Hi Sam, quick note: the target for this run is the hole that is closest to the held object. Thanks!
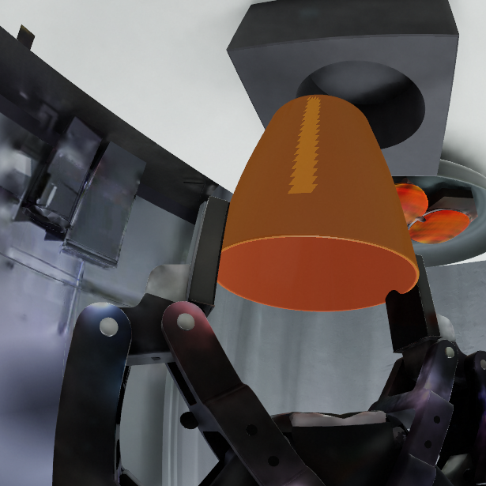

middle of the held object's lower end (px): (319, 133)
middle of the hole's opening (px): (359, 112)
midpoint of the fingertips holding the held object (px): (317, 225)
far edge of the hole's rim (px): (352, 150)
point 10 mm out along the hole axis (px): (358, 126)
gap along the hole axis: 13.9 mm
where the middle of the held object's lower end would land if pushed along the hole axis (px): (322, 113)
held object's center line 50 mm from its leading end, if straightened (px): (305, 224)

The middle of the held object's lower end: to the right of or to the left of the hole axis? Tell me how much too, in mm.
left, 19.0 mm

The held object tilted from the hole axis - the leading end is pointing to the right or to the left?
left

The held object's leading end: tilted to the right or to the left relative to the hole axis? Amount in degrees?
left, 5°

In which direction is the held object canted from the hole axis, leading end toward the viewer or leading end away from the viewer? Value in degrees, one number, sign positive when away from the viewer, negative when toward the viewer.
8

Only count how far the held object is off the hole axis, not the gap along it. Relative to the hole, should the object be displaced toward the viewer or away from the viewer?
Toward the viewer
